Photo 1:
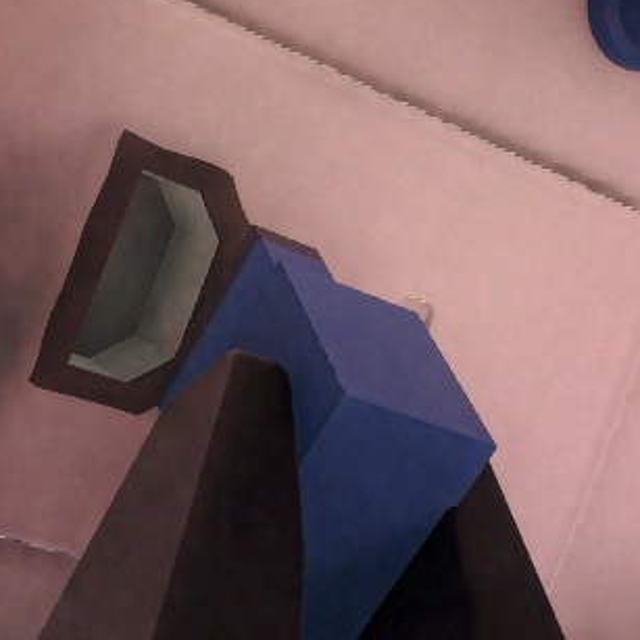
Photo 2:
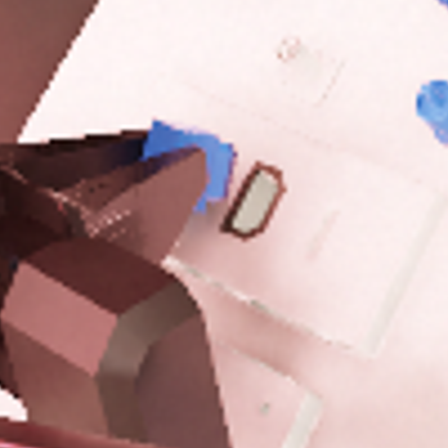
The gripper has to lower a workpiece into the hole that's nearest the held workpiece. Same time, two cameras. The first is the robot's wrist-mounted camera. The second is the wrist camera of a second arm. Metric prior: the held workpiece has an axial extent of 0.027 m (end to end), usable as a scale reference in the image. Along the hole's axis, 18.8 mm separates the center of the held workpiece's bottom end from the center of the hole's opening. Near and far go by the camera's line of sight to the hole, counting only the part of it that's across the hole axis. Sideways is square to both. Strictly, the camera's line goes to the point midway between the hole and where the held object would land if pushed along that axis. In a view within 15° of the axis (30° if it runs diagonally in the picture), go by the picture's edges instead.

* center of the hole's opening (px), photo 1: (153, 284)
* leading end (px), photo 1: (244, 325)
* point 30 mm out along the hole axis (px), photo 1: (301, 352)
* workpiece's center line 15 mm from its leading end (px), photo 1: (293, 437)
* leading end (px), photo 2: (223, 172)
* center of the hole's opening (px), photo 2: (255, 202)
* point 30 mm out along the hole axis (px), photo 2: (200, 152)
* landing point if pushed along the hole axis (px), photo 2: (257, 203)
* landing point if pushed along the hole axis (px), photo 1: (158, 286)
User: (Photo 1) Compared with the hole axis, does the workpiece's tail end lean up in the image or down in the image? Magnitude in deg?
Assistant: 22.8° down
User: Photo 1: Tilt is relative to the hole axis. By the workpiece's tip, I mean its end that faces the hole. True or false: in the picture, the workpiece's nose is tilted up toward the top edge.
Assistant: True
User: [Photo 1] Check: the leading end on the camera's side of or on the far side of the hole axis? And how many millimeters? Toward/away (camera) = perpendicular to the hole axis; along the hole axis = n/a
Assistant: 0.6 mm to the far side
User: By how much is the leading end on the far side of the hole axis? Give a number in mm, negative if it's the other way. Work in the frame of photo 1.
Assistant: 0.6
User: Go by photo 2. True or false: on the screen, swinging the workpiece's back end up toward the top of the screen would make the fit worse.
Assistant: False
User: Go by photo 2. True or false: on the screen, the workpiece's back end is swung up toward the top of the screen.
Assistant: False
